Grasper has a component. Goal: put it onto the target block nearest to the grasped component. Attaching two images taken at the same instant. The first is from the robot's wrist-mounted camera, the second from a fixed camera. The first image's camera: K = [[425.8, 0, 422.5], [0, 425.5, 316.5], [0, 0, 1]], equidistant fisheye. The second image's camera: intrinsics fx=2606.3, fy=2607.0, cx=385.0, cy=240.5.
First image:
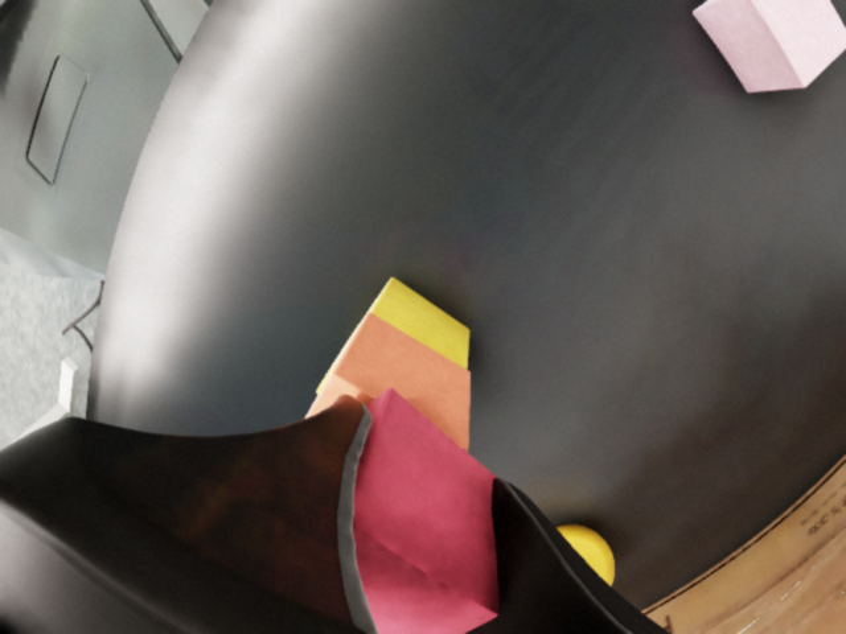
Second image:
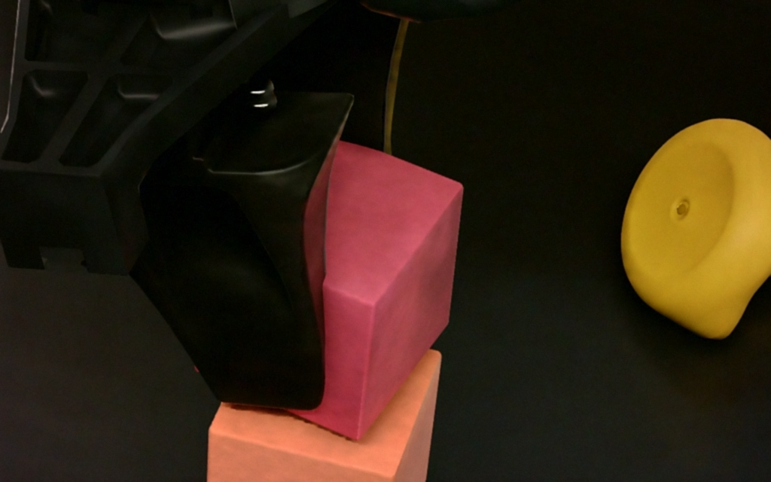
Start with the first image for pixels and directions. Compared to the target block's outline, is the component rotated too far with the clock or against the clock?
with
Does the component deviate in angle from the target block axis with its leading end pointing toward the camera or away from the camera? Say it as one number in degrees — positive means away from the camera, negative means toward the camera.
1
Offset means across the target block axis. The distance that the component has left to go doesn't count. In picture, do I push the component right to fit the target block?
No
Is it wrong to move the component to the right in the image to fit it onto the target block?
Yes
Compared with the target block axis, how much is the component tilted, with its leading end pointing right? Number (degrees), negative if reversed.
0
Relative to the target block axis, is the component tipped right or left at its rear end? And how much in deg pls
0 deg
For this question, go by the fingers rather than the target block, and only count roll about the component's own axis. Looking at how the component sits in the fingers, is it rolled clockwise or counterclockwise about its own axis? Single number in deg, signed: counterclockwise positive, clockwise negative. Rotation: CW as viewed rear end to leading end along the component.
-12
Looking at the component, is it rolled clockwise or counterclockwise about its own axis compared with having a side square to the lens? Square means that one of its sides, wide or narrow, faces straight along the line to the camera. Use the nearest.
clockwise
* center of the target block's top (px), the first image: (366,461)
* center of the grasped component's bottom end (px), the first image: (398,476)
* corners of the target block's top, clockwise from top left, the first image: (331,372), (471,451), (393,528), (277,466)
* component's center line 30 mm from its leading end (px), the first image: (371,585)
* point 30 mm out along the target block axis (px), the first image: (331,565)
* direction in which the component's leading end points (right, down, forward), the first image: [0.12, -0.38, 0.92]
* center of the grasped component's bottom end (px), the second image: (323,347)
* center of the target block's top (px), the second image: (327,389)
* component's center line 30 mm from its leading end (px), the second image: (331,227)
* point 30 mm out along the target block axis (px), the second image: (337,268)
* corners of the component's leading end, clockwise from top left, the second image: (290,258), (450,324), (358,444), (192,372)
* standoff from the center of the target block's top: 2.5 mm
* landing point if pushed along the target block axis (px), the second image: (322,357)
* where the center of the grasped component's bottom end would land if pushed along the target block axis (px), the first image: (400,469)
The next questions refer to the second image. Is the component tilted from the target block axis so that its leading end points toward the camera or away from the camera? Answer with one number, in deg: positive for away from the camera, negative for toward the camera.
0
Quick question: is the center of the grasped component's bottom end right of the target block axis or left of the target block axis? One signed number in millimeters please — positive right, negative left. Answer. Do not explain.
-1.5
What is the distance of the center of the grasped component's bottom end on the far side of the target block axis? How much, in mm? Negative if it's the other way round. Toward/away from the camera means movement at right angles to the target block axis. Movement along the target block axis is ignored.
8.2
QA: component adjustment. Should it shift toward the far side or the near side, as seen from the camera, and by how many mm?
Near side, 8.2 mm
